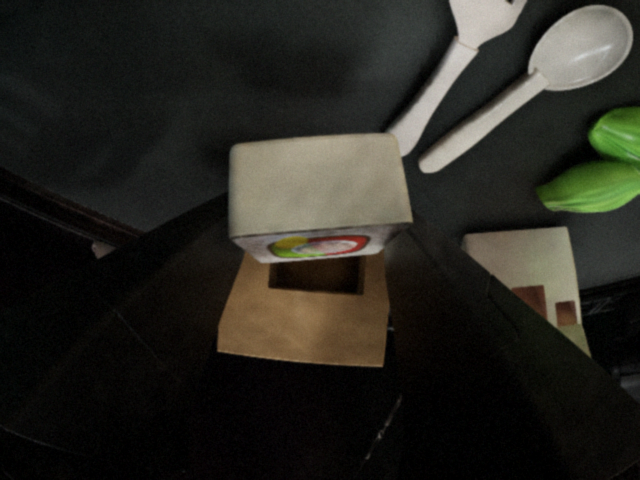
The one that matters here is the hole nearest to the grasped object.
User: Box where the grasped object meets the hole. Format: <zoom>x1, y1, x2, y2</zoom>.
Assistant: <zoom>230, 160, 410, 340</zoom>
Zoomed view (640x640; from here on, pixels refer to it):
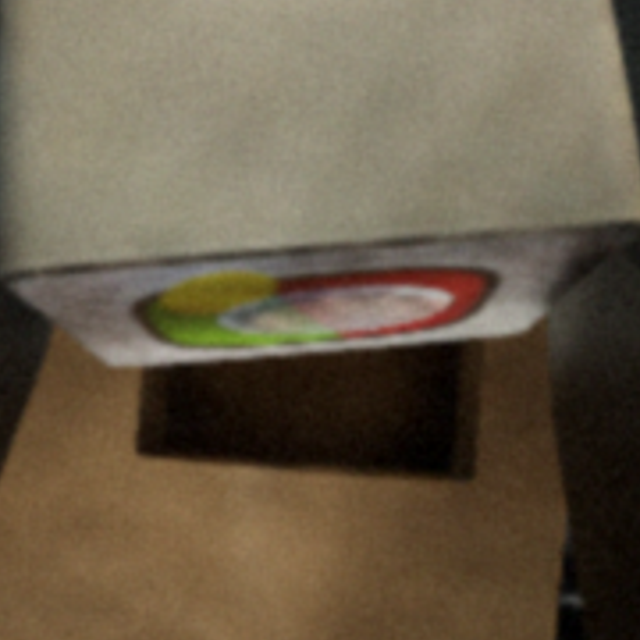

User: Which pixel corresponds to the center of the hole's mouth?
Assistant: (312, 369)

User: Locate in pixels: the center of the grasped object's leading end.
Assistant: (307, 232)

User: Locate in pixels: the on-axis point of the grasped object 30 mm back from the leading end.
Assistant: (304, 109)

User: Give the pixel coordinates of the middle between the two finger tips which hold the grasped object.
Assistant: (341, 160)

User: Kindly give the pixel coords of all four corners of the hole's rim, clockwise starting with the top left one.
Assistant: (153, 254), (488, 281), (474, 483), (134, 456)

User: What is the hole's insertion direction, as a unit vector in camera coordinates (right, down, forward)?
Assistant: [0.00, 0.13, 0.99]

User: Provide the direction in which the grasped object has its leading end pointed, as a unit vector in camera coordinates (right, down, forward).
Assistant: [-0.01, 0.21, 0.98]

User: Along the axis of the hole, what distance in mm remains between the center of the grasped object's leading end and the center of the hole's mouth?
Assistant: Hard to tell when looking along the axis: probably 22 to 36 mm. A look from the side would settle it.

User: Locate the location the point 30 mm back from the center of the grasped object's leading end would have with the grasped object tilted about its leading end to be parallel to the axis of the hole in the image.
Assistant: (300, 147)

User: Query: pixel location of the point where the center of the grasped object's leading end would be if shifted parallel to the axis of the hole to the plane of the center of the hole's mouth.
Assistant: (310, 275)

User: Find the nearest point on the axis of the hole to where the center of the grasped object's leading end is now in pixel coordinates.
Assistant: (309, 353)

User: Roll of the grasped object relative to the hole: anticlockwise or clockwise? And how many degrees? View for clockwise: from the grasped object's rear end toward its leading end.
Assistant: anticlockwise, 9.4°

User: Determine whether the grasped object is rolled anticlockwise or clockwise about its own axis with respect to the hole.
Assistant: anticlockwise

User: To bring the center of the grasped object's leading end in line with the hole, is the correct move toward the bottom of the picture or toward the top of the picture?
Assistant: down

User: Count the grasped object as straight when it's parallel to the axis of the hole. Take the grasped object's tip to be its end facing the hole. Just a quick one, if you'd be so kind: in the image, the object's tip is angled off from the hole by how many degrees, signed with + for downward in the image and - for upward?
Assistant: +4.7°

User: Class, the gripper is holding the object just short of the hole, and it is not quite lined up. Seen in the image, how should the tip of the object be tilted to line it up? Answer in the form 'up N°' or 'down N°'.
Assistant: up 4.7°

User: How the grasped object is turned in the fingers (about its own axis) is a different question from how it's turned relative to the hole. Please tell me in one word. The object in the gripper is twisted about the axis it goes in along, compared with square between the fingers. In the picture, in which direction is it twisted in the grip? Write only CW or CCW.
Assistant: CCW

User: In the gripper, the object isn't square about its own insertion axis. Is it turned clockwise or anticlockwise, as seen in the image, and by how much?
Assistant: anticlockwise, 10.4°

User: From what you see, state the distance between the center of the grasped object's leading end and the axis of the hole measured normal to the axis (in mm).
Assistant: 10.7 mm
